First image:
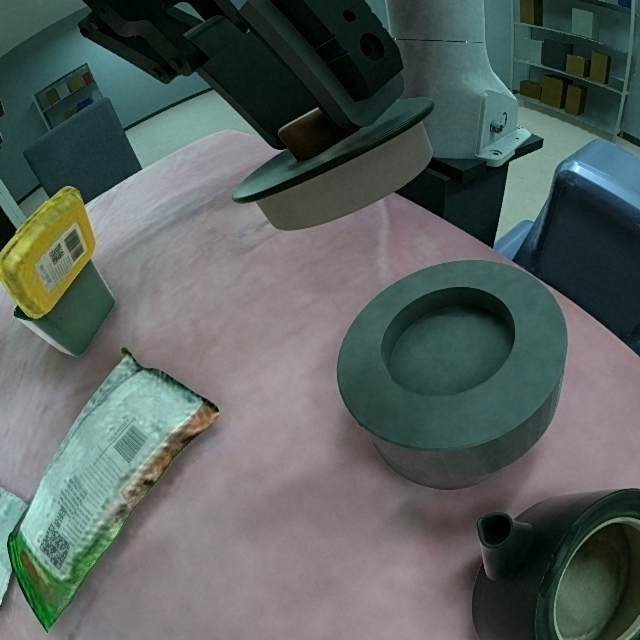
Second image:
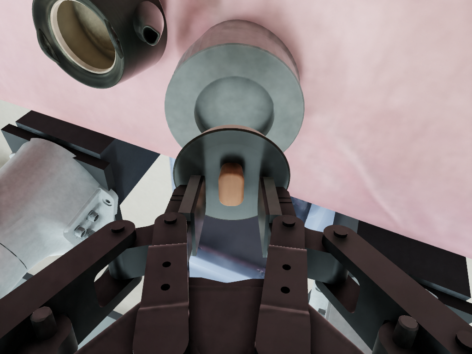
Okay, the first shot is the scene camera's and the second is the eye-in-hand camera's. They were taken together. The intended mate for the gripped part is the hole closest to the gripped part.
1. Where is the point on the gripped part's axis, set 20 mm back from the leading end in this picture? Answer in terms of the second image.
(231,188)

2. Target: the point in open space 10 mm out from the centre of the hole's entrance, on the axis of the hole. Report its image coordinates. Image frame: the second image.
(234,121)

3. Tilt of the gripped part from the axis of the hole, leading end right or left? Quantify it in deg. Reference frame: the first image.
0°

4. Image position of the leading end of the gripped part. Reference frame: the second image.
(232,164)

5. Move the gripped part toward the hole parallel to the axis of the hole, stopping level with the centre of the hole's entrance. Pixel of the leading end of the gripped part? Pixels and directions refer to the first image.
(427,354)

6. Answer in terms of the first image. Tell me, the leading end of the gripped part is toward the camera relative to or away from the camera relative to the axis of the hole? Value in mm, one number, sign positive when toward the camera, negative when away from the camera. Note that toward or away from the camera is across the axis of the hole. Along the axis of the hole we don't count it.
7.1

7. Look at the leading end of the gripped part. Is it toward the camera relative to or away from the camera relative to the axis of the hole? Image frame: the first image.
toward

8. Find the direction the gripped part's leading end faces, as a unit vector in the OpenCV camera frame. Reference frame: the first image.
[0.46, 0.68, 0.57]

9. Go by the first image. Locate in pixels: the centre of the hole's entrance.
(445,334)

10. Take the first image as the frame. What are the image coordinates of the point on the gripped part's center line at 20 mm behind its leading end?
(315,119)

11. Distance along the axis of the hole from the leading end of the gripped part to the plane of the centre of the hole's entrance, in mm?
79.6 mm

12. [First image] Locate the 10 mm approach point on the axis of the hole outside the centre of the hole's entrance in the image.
(440,319)

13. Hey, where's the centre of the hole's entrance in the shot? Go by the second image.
(234,115)

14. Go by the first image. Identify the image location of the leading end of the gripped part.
(349,181)

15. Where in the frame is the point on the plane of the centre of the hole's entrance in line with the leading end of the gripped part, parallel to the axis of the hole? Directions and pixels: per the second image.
(235,99)
